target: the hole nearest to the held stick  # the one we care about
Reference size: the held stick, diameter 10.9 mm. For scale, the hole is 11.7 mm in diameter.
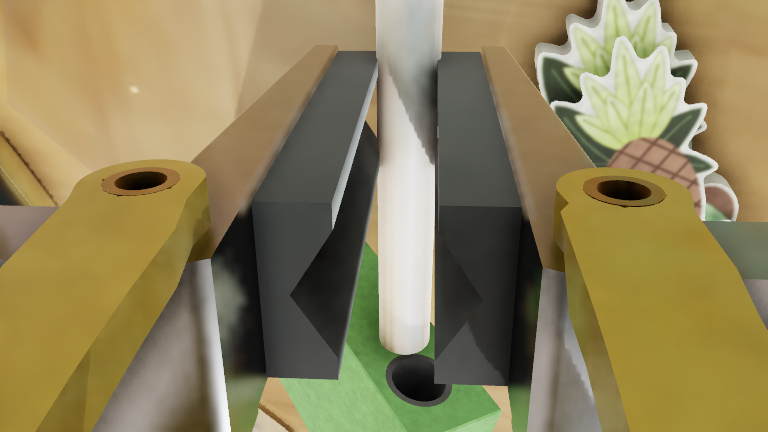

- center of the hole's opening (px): (418, 379)
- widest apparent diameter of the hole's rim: 56 px
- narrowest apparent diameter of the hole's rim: 41 px
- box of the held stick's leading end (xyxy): [379, 321, 429, 356]
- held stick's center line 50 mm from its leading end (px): (407, 137)
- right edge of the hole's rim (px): (445, 388)
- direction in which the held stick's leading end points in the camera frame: [0.00, 0.83, 0.56]
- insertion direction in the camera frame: [-0.20, 0.79, 0.57]
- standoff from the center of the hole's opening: 1.6 mm
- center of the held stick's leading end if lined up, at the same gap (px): (420, 374)
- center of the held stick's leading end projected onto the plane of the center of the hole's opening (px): (402, 343)
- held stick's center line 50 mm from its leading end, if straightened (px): (464, 145)

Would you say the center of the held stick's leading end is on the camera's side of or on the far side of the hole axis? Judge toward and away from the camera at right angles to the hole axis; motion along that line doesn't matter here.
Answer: far side

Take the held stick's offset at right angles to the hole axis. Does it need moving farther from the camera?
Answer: No.

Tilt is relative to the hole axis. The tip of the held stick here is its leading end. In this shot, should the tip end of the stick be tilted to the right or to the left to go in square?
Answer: It should be tilted to the left.

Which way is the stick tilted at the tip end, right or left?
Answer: Right

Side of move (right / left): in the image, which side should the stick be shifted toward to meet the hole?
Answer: Right

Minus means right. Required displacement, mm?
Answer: -5.7 mm
